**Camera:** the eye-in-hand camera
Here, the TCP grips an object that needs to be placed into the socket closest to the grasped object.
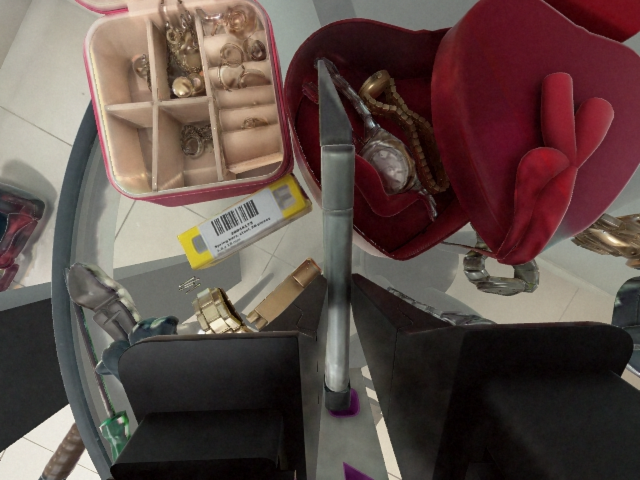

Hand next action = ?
Move the object 3.6 mm right. Then push it straight in.
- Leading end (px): (336, 399)
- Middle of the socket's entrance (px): (343, 401)
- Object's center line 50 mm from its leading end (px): (337, 327)
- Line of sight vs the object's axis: 35.9°
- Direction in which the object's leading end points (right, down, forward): [0.02, 0.94, 0.33]
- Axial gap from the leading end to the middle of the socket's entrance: 1.8 mm
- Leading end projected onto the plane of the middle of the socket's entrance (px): (336, 401)
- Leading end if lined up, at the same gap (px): (343, 399)
